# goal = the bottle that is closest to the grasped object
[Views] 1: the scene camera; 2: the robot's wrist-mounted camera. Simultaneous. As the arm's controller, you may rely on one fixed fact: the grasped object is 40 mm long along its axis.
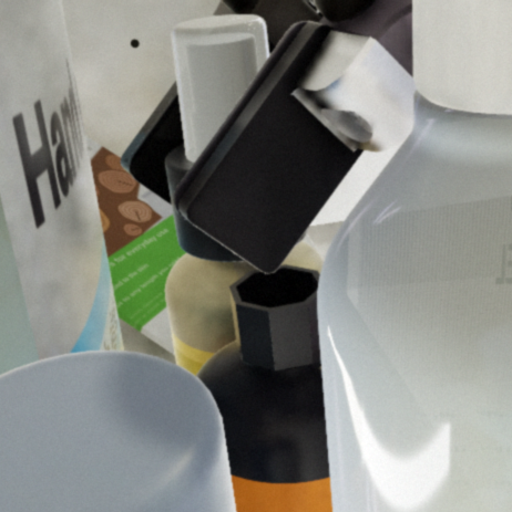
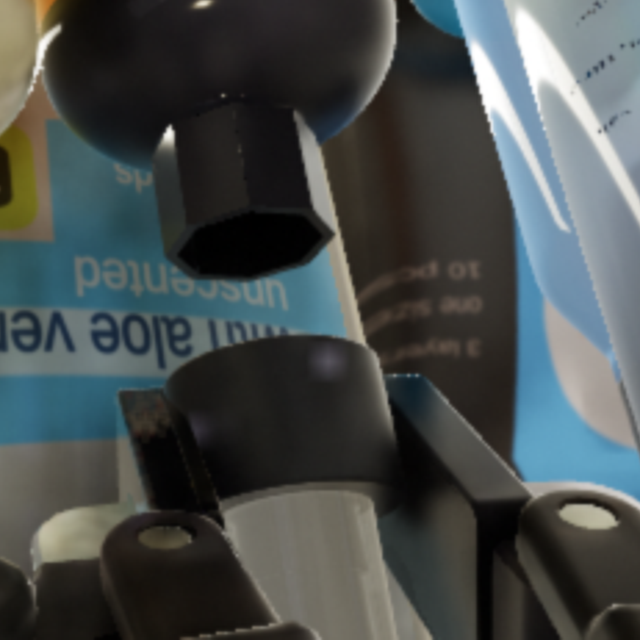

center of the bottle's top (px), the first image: (277, 286)
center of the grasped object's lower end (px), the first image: (243, 234)
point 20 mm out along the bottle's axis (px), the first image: (268, 196)
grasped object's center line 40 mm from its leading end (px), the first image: (217, 22)
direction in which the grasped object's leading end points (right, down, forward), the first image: [0.10, 0.89, 0.44]
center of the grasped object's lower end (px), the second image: (268, 374)
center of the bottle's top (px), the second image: (249, 246)
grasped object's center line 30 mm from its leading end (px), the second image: (314, 628)
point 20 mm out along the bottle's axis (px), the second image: (277, 400)
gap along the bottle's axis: 14 mm
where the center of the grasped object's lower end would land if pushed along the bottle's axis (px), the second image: (250, 269)
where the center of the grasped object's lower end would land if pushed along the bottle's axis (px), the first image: (250, 297)
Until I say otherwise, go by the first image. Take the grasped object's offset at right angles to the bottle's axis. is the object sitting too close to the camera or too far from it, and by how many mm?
too close to the camera, 4 mm
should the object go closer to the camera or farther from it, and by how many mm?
farther from the camera, 4 mm
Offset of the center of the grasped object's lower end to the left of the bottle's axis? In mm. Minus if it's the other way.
+6
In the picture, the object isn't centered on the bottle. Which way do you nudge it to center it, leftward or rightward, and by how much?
Rightward, 6 mm
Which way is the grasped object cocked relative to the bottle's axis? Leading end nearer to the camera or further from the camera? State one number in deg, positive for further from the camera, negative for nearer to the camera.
+1
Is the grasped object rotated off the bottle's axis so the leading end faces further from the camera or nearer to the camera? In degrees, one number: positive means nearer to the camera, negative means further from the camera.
-1
